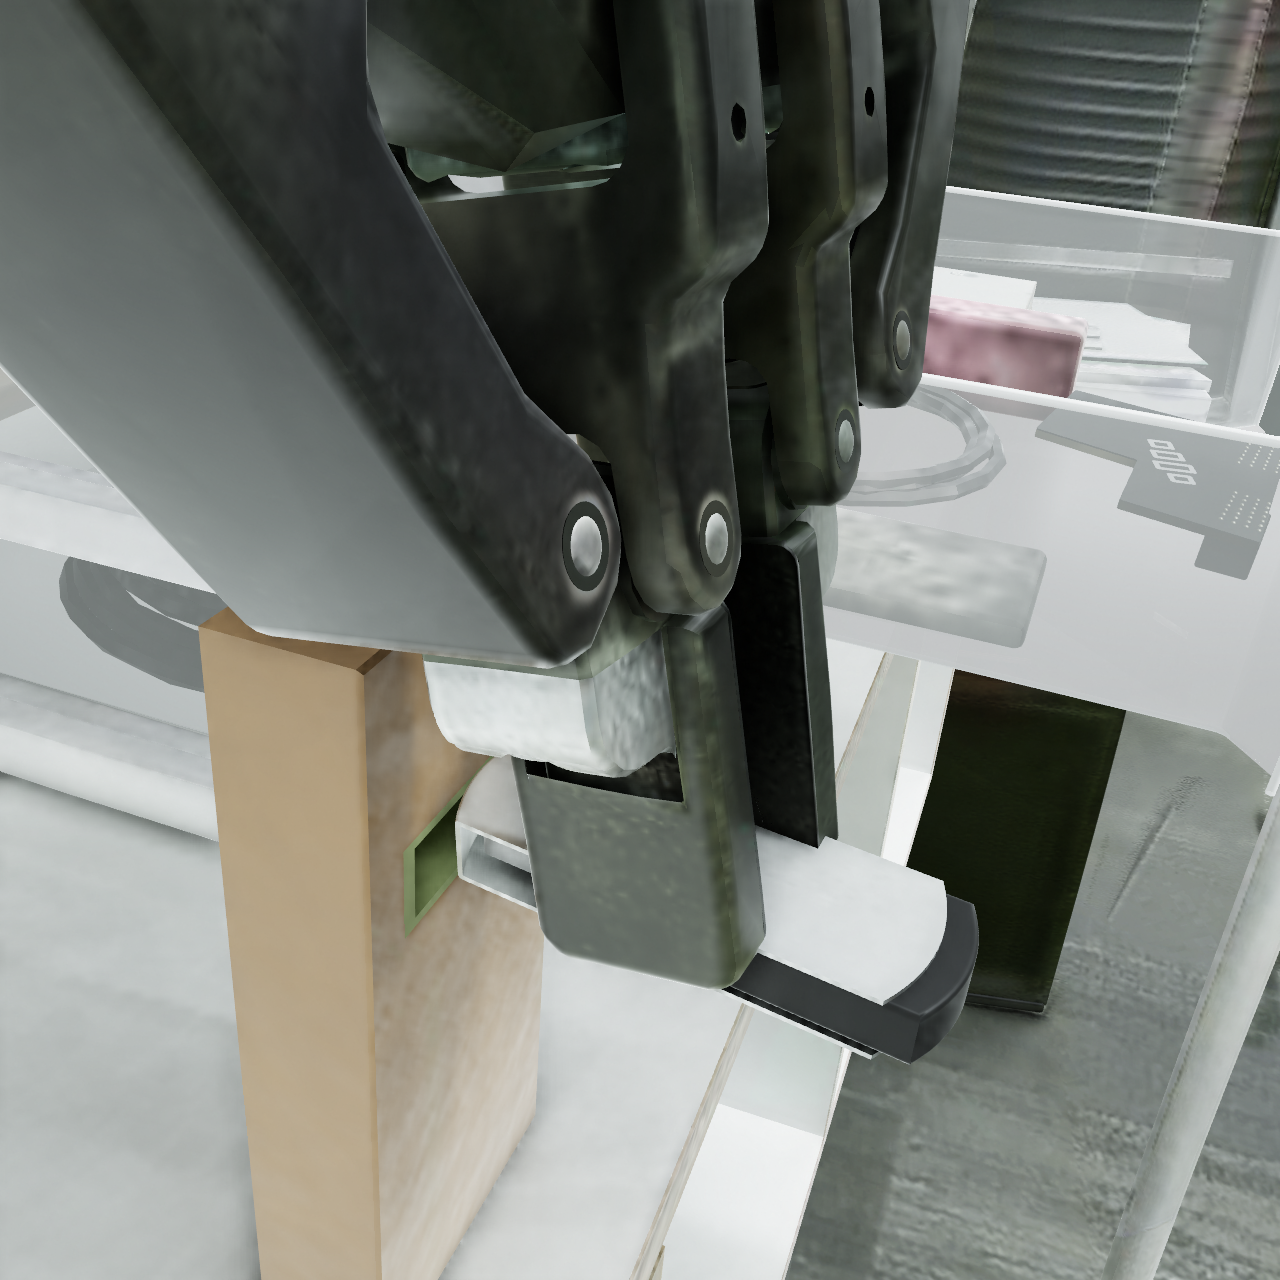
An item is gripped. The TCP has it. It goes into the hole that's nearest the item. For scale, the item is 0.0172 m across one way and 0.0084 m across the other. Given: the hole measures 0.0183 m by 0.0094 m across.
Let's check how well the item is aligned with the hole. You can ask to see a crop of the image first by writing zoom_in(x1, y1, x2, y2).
zoom_in(270, 410, 980, 1120)
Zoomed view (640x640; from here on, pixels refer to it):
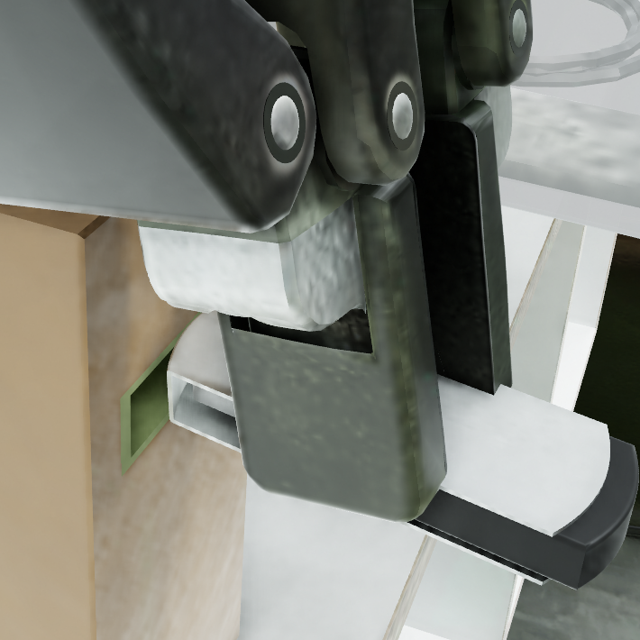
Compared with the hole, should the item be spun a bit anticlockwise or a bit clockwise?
clockwise
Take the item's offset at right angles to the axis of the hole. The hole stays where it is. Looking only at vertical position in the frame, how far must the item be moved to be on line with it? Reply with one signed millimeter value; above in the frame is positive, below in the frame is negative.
-5.5 mm
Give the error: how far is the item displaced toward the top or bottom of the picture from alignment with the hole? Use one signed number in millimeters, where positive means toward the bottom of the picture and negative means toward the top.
-5.5 mm
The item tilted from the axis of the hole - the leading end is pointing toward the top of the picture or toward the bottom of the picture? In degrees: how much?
5 degrees up
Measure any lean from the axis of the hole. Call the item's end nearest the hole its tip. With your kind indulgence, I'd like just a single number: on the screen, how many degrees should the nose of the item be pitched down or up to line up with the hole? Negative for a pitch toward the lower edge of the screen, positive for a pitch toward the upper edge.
-5°
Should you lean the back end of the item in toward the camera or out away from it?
away
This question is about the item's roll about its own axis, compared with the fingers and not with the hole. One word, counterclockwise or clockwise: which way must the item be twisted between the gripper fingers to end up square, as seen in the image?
clockwise
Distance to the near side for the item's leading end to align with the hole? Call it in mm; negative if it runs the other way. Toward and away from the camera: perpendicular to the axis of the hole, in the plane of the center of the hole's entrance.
-4.6
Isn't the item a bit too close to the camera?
Yes
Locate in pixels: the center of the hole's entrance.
(166, 385)
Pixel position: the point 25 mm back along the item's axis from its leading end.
(365, 417)
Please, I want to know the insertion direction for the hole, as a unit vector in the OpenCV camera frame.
[-0.93, -0.23, 0.28]
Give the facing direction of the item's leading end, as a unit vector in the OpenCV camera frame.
[-0.88, -0.30, 0.37]
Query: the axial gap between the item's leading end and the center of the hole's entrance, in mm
2.1
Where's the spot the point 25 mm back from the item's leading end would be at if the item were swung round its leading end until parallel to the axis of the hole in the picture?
(375, 400)
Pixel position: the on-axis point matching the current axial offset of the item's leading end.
(182, 389)
